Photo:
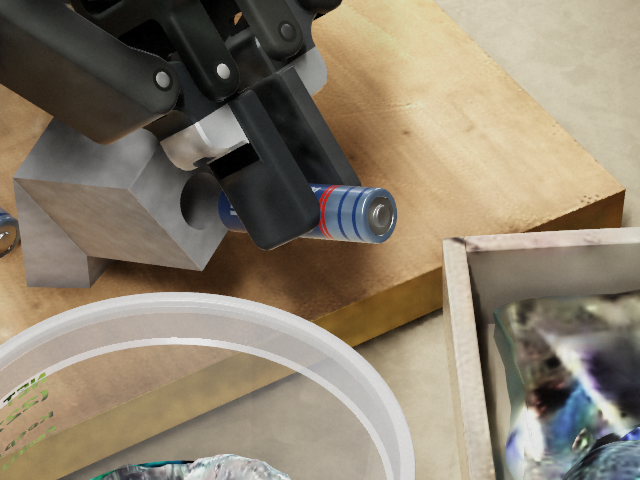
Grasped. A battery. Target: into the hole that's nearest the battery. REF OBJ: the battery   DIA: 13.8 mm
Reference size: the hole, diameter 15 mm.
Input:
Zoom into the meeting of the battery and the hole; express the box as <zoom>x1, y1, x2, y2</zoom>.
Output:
<zoom>120, 50, 420, 350</zoom>
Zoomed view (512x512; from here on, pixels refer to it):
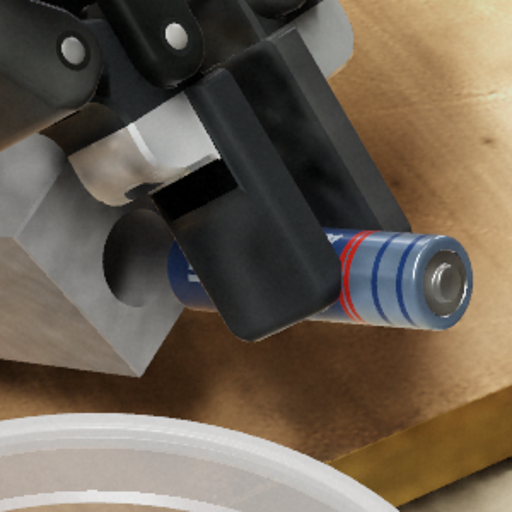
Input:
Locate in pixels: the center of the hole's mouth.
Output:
[139, 258]
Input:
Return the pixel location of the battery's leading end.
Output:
[196, 264]
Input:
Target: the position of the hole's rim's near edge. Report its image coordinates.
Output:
[102, 254]
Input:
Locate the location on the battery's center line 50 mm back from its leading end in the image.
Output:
[448, 283]
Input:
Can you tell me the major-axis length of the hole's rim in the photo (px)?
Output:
98 px
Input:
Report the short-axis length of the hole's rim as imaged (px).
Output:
72 px
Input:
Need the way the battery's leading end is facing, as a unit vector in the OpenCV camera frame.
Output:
[-0.75, -0.06, 0.66]
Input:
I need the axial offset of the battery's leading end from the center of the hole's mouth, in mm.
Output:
8 mm
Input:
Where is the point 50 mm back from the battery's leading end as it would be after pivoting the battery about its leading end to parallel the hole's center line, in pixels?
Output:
[434, 289]
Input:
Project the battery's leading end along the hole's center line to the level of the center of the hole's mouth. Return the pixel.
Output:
[161, 261]
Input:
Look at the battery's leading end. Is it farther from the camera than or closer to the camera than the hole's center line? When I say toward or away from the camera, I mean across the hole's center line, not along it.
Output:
Farther
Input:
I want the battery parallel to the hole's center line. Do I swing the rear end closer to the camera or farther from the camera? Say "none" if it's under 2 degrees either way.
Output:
Closer
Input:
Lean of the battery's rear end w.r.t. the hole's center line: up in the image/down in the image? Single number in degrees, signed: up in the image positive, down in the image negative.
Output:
1
